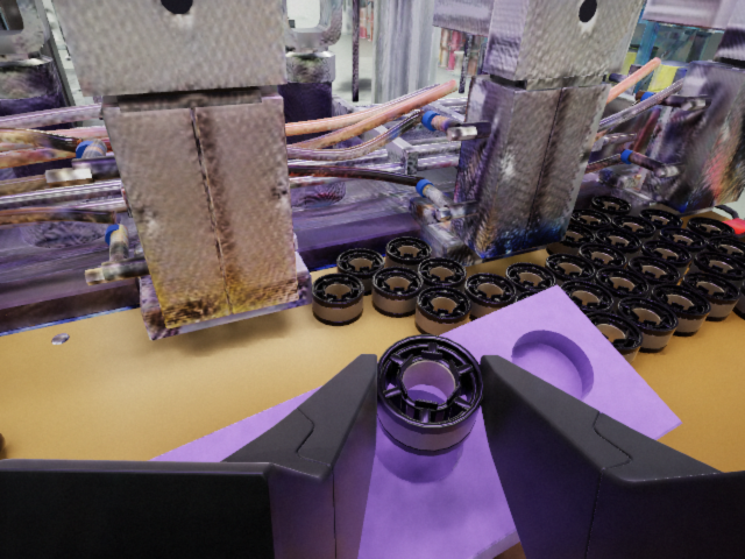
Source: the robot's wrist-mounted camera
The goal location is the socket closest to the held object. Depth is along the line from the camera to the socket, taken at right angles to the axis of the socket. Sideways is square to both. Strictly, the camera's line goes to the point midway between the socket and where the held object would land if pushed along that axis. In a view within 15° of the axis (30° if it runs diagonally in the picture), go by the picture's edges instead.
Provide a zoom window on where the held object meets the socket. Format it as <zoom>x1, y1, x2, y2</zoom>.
<zoom>280, 330, 500, 550</zoom>
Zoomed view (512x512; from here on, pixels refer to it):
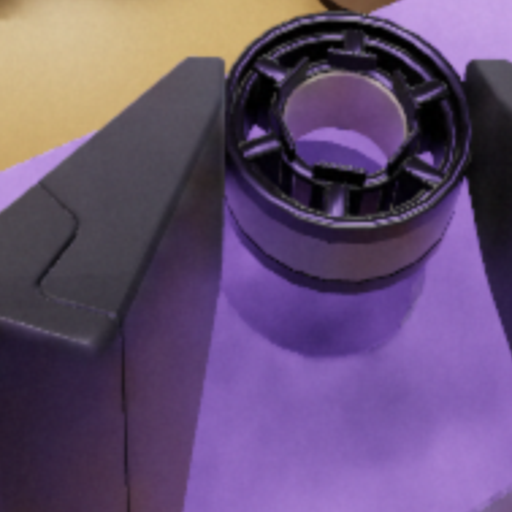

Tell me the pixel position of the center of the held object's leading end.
(336, 180)

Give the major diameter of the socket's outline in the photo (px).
228

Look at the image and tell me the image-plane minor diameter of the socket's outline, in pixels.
208

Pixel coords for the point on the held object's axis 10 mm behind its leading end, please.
(343, 131)

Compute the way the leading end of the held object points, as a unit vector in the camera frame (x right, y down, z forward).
[0.01, 0.71, 0.71]

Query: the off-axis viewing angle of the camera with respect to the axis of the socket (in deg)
21

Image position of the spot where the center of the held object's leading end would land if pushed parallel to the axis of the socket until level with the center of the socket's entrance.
(311, 237)

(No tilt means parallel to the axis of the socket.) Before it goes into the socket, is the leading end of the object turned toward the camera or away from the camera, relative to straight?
toward
